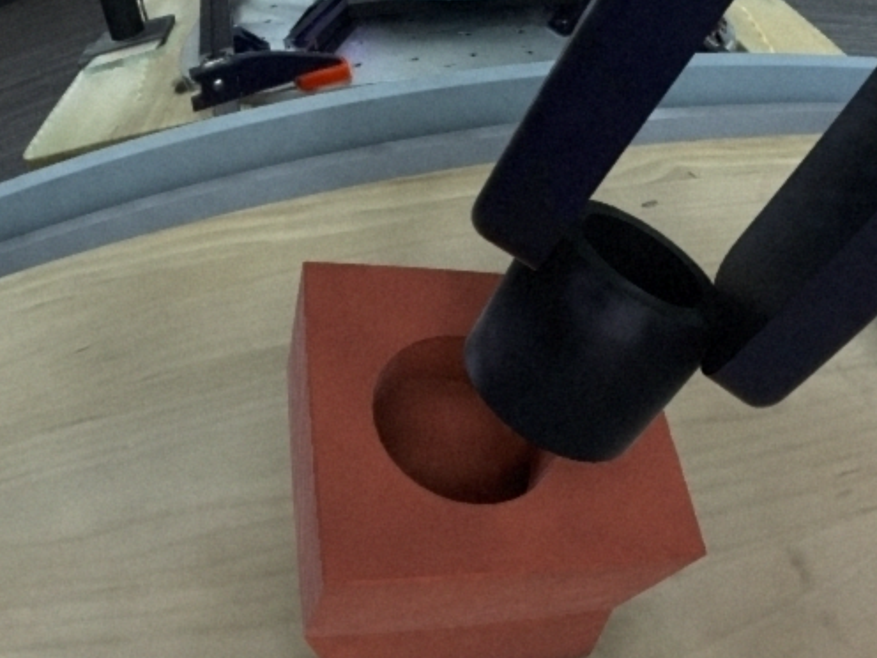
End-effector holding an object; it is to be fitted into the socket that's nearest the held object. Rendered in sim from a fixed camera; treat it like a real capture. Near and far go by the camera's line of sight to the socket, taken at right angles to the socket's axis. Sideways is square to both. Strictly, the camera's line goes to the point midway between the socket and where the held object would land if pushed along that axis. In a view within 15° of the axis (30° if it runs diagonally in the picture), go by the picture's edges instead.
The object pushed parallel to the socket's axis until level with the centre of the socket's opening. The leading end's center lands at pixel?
(508, 446)

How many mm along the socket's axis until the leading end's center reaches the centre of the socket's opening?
13.8 mm

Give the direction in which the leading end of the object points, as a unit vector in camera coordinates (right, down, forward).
[-0.40, 0.65, 0.65]

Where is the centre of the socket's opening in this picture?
(469, 414)

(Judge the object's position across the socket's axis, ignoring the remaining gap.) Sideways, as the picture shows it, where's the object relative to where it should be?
Too far right

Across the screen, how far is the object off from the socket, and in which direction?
6.0 mm to the right

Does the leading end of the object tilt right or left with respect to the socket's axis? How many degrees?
left, 1°

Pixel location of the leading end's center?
(553, 384)

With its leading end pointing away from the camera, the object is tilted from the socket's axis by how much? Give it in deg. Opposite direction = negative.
-16

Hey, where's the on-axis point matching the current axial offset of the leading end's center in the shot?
(508, 348)
